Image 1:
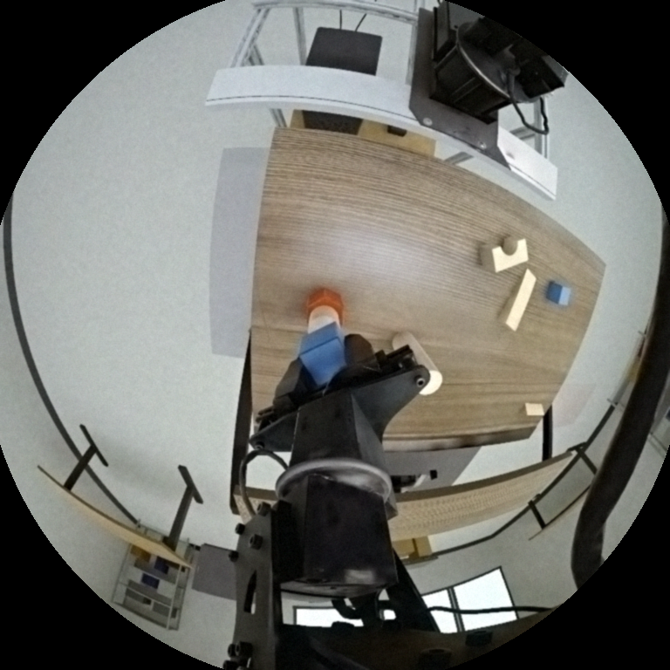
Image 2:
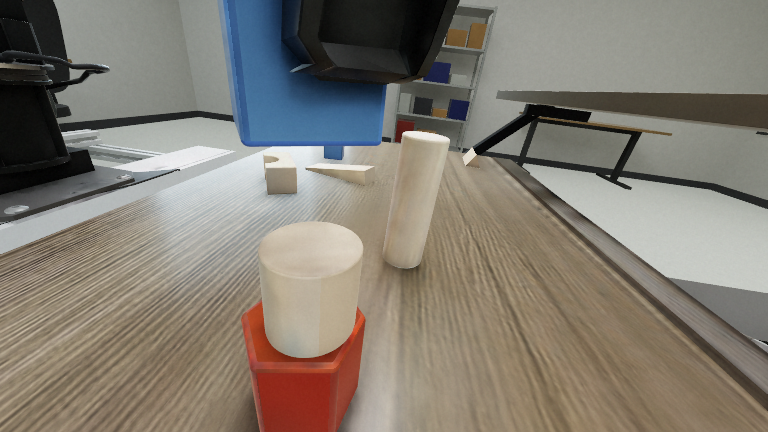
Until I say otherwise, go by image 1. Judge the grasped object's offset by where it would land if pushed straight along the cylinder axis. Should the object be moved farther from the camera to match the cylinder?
Yes
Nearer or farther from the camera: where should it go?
farther
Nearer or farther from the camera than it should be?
nearer
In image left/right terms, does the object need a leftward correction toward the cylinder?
Yes
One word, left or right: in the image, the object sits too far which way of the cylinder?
right
